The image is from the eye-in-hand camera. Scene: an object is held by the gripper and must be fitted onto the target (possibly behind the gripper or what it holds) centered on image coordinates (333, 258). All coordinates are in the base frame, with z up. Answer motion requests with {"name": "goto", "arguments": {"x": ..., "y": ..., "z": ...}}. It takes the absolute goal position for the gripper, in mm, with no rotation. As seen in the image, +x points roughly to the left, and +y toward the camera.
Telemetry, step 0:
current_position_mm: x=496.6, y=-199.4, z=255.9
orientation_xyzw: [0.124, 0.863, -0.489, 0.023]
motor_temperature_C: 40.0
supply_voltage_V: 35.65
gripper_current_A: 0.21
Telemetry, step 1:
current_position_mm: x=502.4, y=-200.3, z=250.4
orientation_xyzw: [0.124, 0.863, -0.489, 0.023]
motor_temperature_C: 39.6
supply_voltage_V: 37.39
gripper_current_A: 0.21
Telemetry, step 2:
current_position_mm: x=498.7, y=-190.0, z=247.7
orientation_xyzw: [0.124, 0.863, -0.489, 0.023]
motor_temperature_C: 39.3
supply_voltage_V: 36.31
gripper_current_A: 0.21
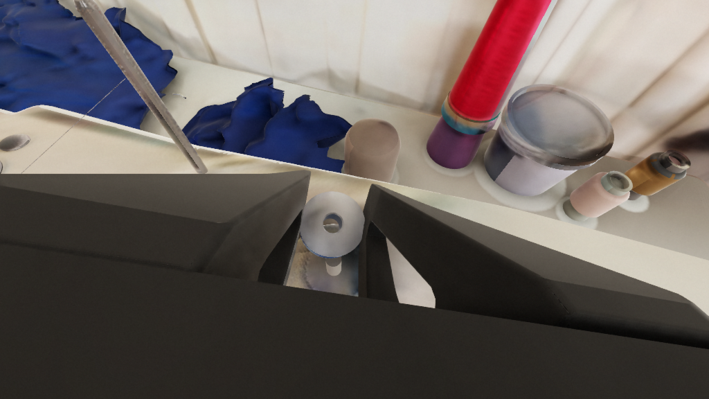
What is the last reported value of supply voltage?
36.31 V

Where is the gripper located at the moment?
x=498.7, y=-190.0, z=247.7

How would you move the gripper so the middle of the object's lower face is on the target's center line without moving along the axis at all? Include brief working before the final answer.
Now at x=498.7, y=-190.0, z=247.7
Move by x=-0.4, y=9.4, z=0.0
x: 498.7 - 0.4 = 498.3
y: -190.0 + 9.4 = -180.6
z: 247.7 + 0.0 = 247.7
Answer: {"name": "goto", "arguments": {"x": 498.3, "y": -180.6, "z": 247.7}}

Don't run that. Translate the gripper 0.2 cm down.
{"name": "goto", "arguments": {"x": 498.7, "y": -190.0, "z": 245.7}}
